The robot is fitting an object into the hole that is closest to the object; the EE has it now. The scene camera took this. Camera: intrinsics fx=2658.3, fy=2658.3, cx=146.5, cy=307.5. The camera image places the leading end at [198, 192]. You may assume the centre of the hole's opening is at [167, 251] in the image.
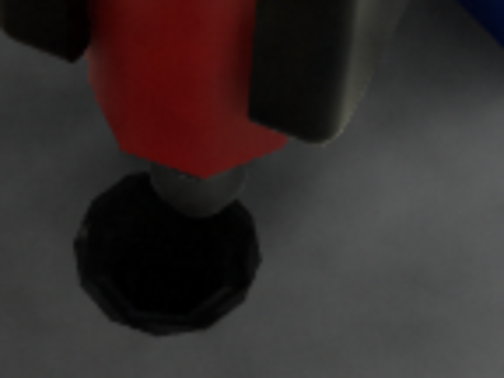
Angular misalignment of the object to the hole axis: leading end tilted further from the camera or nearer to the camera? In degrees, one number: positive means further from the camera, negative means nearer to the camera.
-1
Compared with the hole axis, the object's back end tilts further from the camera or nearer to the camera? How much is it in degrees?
Further, 1°
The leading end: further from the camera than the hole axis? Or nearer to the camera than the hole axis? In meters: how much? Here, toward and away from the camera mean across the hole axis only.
Further, 0.005 m
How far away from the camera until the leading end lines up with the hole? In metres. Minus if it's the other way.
-0.005
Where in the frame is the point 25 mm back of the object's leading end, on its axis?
[201, 32]
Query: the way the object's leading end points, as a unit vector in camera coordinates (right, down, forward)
[0.01, 0.43, 0.90]
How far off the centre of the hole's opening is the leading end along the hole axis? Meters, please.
0.001 m
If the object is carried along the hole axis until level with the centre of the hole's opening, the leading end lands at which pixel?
[198, 199]
